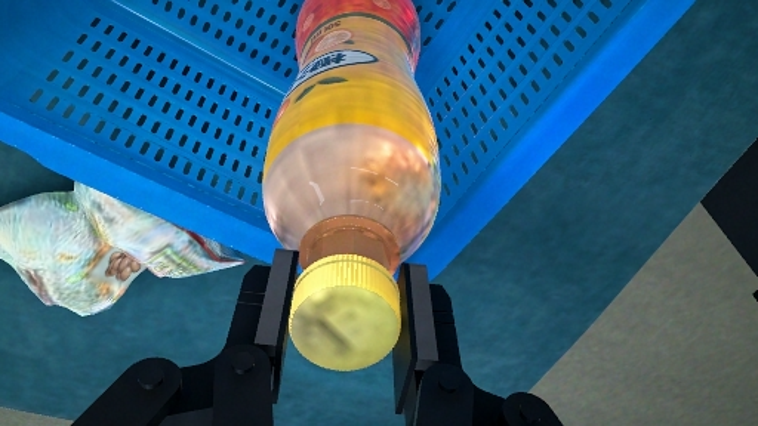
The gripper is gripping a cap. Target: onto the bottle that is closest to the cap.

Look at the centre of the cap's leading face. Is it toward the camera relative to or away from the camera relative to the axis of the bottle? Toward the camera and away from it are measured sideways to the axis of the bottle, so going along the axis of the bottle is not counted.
Toward
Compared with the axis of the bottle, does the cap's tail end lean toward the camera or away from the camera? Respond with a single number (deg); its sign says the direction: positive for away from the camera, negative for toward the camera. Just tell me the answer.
-9
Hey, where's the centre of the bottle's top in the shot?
[348, 284]
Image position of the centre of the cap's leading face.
[346, 299]
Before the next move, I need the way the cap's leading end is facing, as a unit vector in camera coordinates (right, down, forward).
[-0.04, -0.47, 0.88]
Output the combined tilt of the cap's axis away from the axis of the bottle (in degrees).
9°
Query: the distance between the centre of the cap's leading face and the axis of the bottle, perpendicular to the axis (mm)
2.0 mm
